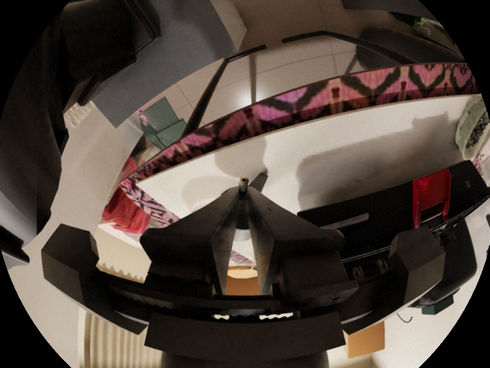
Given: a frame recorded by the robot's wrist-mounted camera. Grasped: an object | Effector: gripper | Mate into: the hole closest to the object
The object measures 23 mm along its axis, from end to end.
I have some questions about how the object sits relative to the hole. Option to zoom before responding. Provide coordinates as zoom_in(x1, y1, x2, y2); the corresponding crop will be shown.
zoom_in(190, 130, 290, 230)
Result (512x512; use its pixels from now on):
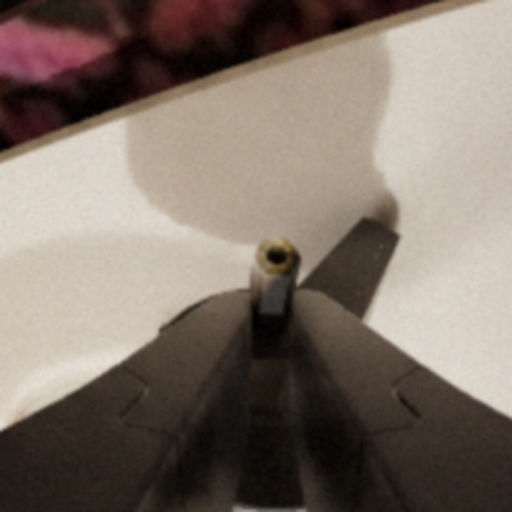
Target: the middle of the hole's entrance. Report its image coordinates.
(270, 390)
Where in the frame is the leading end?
(265, 333)
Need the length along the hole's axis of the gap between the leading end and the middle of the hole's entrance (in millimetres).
6
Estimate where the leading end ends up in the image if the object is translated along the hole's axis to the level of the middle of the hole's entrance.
(260, 355)
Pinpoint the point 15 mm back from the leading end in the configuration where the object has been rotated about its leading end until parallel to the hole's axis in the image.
(279, 272)
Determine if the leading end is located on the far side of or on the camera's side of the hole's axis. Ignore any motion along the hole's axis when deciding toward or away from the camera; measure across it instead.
far side
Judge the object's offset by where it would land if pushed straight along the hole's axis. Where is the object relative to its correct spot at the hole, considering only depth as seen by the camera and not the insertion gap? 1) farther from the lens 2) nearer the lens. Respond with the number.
1
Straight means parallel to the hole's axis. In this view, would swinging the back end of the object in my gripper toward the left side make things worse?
Yes
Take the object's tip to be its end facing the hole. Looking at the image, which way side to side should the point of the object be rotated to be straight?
Left
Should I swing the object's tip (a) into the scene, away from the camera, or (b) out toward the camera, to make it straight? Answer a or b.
b
